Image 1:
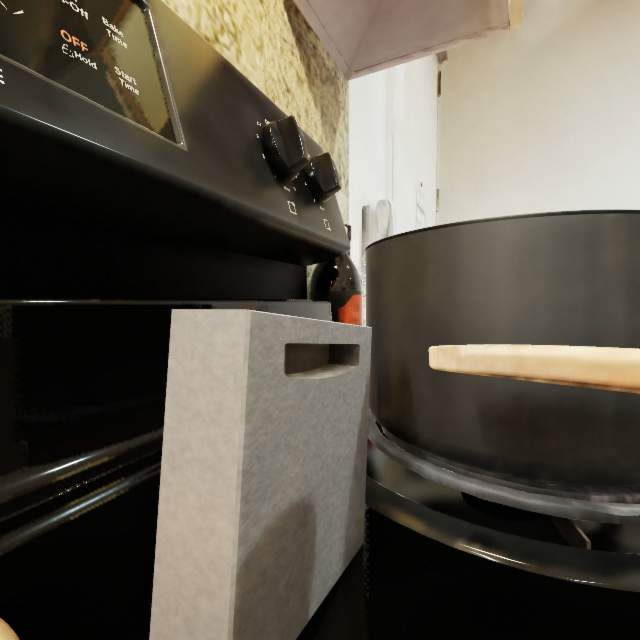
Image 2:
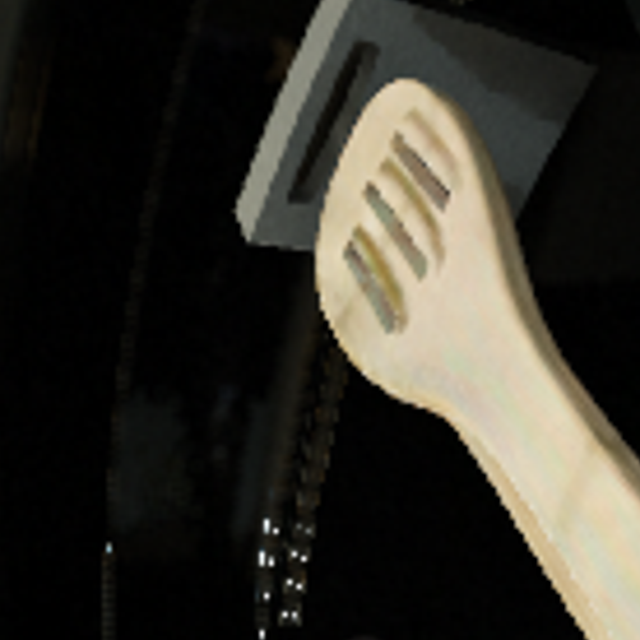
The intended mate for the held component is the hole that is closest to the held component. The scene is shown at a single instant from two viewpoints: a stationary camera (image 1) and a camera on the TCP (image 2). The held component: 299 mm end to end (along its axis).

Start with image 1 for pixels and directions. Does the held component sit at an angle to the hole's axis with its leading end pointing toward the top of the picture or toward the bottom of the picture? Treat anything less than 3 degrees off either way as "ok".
ok
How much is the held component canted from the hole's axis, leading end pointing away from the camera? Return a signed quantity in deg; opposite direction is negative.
0
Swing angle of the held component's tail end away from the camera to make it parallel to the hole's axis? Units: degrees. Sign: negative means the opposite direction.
0
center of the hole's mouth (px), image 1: [329, 360]
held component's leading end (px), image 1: [430, 356]
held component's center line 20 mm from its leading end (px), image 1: [522, 361]
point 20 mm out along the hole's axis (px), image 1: [399, 366]
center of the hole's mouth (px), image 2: [334, 124]
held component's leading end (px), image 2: [352, 153]
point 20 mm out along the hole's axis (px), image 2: [351, 151]
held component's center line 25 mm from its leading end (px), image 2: [376, 192]
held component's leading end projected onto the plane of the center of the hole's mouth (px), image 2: [327, 115]
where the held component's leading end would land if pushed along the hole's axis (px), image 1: [332, 350]
